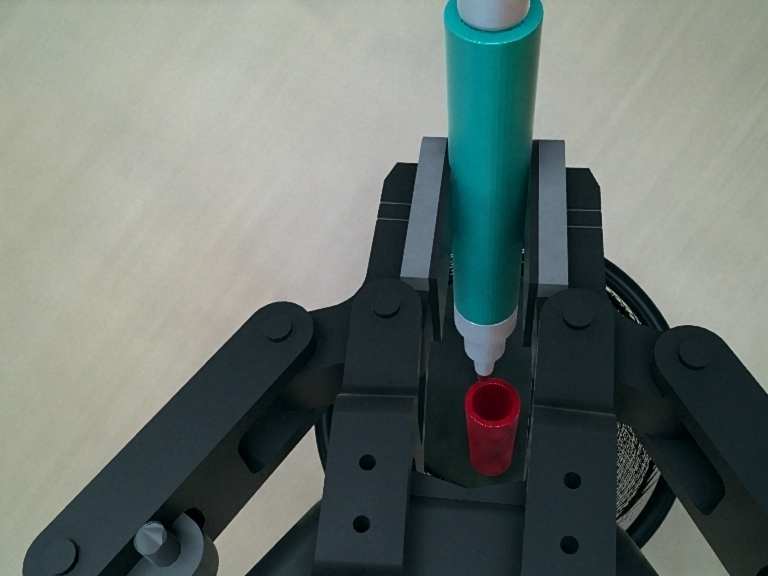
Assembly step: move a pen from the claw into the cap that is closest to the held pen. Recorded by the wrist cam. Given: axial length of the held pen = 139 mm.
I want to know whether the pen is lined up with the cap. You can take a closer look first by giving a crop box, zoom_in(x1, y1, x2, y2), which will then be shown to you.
zoom_in(430, 320, 560, 450)
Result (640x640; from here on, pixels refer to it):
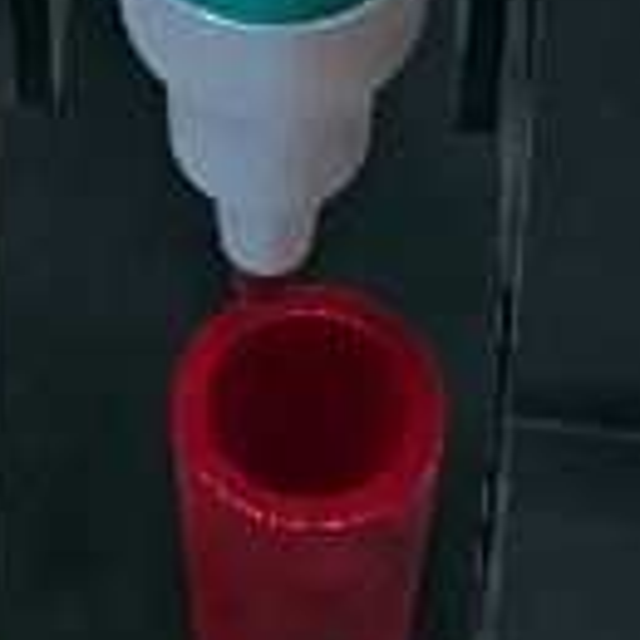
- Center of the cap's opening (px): (308, 404)
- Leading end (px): (264, 292)
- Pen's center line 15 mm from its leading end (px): (268, 170)
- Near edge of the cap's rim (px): (306, 497)
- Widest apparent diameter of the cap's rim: 203 px
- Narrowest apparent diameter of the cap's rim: 180 px
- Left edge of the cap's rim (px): (207, 400)
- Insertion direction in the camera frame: [0.10, 0.57, 0.82]
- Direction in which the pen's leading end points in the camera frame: [0.09, 0.56, 0.83]
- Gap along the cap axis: 11.1 mm
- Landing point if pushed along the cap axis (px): (263, 376)
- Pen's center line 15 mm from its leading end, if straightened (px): (266, 168)

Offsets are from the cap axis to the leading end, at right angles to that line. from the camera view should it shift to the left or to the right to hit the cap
to the right

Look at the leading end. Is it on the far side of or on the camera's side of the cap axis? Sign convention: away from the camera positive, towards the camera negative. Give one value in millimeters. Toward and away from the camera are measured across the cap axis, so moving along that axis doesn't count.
1.8

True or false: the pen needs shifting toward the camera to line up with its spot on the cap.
True

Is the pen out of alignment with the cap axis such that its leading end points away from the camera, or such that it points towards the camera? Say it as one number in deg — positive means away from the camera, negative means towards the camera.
1
